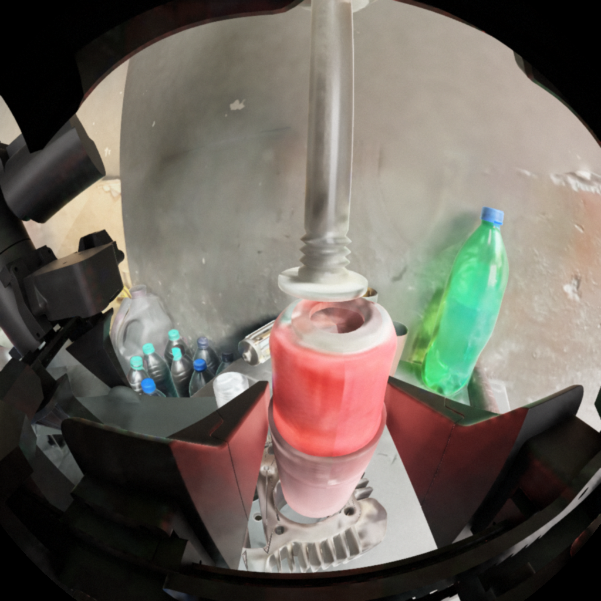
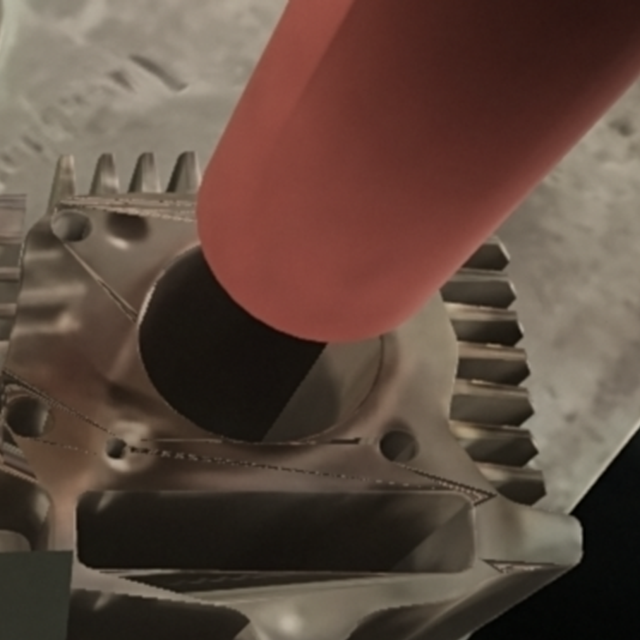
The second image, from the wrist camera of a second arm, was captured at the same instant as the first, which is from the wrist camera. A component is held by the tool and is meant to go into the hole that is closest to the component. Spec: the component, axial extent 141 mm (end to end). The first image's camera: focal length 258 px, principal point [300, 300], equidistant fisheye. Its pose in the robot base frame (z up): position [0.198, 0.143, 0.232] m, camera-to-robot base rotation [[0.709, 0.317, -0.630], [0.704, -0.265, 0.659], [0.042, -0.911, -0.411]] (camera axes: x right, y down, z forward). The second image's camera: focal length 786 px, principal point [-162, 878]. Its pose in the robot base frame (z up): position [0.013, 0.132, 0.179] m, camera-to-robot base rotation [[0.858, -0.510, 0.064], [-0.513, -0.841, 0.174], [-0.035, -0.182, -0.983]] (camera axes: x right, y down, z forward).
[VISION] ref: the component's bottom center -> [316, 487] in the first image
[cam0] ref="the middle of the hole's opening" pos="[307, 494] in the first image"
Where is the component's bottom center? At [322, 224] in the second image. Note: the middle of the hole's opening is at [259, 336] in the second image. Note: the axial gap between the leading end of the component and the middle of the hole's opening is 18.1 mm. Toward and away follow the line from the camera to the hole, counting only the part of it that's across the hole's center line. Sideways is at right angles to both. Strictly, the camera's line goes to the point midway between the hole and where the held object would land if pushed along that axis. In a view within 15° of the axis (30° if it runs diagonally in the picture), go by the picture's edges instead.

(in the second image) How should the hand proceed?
Tilt the component's top 6° left, pivoting on its bottom. Shift the component 5.7 mm closer to the camera. Then guide it straight in.
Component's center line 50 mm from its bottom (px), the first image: [321, 457]
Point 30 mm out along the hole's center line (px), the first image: [309, 478]
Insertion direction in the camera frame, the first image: [-0.04, 0.91, 0.41]
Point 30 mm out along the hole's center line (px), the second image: [350, 177]
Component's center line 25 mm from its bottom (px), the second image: [434, 63]
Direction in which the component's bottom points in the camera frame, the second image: [-0.05, 0.12, 0.99]
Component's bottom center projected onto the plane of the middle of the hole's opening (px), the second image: [271, 314]
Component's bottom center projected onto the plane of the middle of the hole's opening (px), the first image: [314, 496]
